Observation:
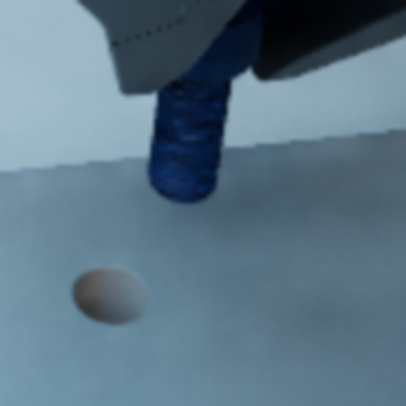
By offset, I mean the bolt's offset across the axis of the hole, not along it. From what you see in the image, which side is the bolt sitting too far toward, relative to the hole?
The right

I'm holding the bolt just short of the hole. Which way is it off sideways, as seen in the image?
Right.

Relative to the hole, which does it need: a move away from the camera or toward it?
toward

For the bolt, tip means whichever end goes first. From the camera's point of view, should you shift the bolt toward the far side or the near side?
The near side

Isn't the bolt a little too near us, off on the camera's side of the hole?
No
